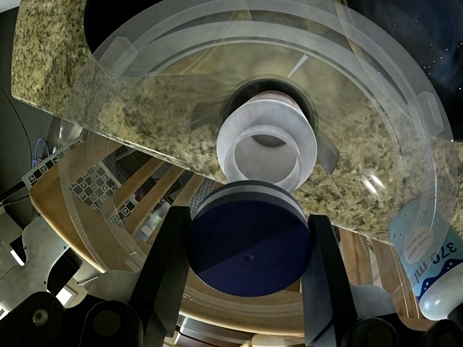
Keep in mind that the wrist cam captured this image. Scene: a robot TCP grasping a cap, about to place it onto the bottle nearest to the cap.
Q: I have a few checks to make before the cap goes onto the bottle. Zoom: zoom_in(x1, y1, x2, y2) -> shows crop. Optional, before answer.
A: zoom_in(130, 70, 400, 340)
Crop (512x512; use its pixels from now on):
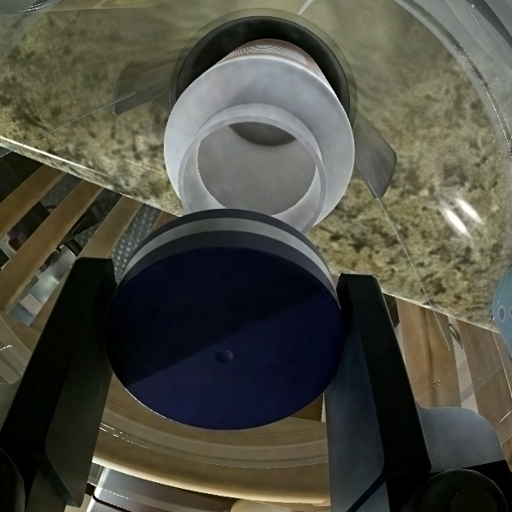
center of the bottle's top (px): x=251, y=189
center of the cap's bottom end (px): x=226, y=308
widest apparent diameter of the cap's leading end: 215 px
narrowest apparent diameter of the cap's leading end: 177 px
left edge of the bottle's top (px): x=177, y=174
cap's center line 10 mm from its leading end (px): x=224, y=342
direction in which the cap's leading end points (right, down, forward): [0.09, -0.33, 0.94]
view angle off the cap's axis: 35°
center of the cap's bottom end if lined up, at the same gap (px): x=239, y=242
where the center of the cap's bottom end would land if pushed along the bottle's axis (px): x=239, y=247
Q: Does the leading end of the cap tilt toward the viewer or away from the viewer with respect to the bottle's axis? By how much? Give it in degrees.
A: 7° away
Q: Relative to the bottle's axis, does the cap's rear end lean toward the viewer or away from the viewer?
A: toward
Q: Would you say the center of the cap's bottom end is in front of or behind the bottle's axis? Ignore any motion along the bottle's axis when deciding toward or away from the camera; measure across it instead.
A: behind
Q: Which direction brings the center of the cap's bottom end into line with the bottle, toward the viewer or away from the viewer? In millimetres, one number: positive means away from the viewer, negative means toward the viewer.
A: -15
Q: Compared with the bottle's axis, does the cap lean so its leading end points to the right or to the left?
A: left
